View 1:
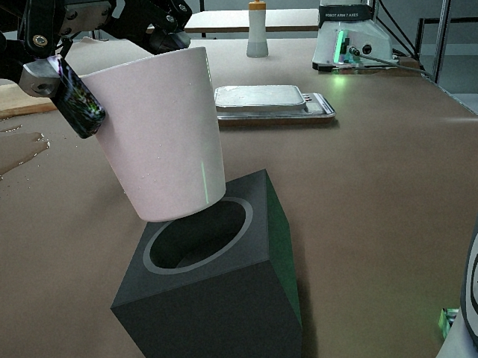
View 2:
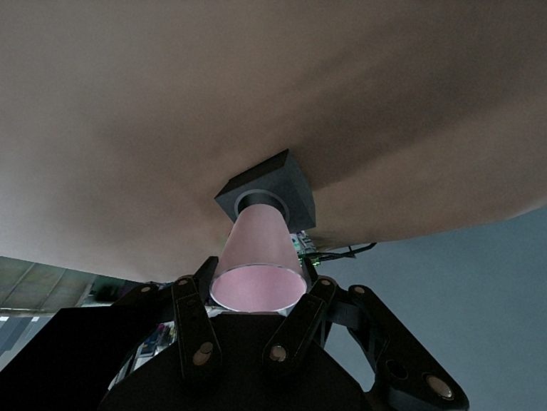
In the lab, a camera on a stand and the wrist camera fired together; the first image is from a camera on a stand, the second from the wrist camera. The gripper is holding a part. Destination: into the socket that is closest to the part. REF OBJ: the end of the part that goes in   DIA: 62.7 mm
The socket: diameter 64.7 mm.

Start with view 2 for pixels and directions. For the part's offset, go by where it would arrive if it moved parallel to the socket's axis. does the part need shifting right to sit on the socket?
no
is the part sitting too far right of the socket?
yes
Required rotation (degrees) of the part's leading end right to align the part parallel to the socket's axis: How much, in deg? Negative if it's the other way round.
12
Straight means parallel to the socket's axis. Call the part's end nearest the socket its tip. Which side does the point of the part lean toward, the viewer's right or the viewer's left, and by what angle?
The viewer's left, 12°
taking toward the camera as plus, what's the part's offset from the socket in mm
+4.7 mm
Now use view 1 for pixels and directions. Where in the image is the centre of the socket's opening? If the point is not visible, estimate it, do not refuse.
(197, 231)
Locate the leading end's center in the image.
(183, 204)
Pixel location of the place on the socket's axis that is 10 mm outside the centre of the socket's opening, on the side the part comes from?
(190, 219)
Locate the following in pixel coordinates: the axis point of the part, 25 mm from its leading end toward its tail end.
(171, 165)
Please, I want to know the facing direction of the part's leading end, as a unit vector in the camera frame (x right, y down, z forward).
[0.26, 0.93, 0.25]
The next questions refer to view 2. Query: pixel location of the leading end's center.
(260, 221)
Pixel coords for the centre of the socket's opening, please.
(261, 214)
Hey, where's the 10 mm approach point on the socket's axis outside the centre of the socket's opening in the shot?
(259, 218)
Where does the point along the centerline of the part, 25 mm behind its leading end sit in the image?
(260, 236)
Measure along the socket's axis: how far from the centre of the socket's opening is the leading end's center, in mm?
18.2 mm
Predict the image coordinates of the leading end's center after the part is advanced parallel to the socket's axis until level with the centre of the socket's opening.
(264, 212)
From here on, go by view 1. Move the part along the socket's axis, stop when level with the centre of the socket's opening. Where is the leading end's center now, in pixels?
(196, 227)
